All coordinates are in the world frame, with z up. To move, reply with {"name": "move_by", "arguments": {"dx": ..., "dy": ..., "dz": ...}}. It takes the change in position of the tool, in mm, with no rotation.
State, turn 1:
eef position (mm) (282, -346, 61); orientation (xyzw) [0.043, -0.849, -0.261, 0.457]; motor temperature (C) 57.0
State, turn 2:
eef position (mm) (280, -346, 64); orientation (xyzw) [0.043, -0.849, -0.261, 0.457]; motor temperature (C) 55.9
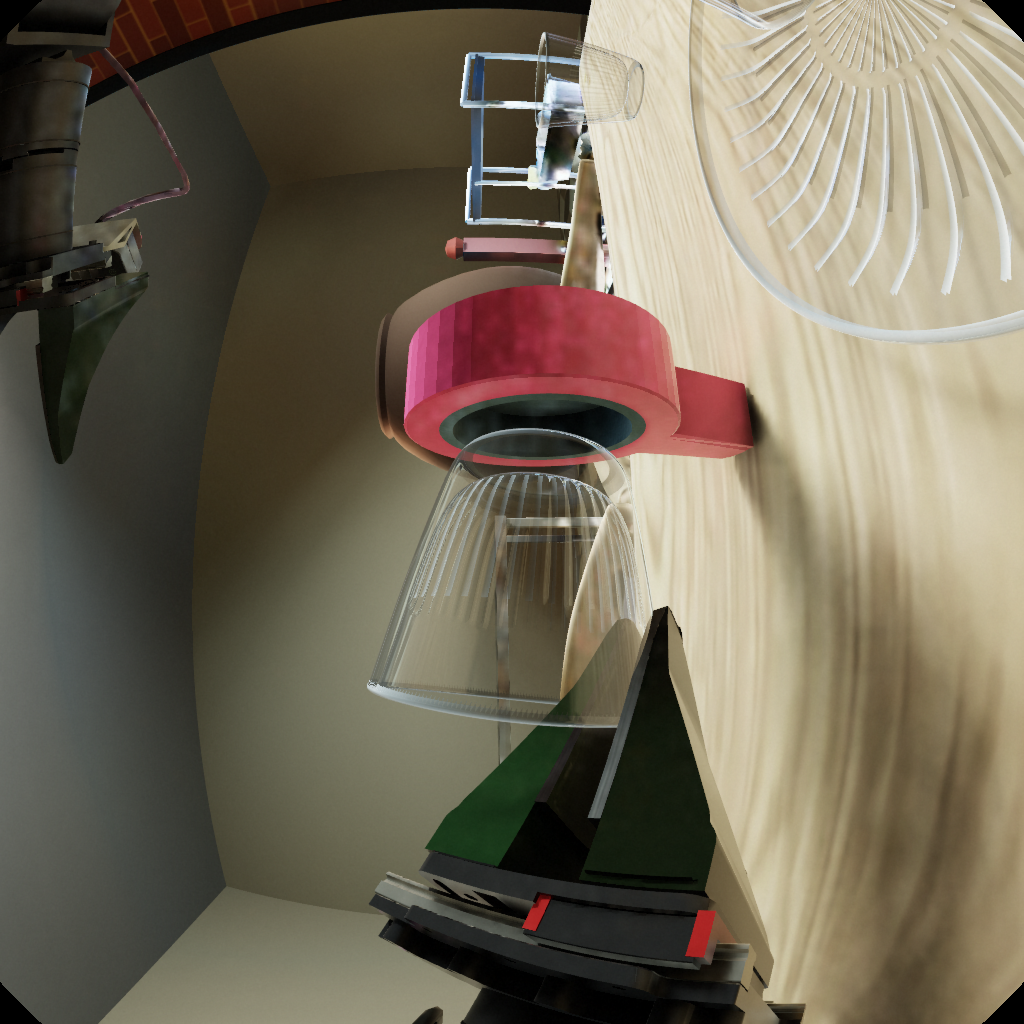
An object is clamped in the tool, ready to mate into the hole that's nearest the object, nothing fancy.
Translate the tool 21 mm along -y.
{"name": "move_by", "arguments": {"dx": 0, "dy": -21, "dz": 0}}
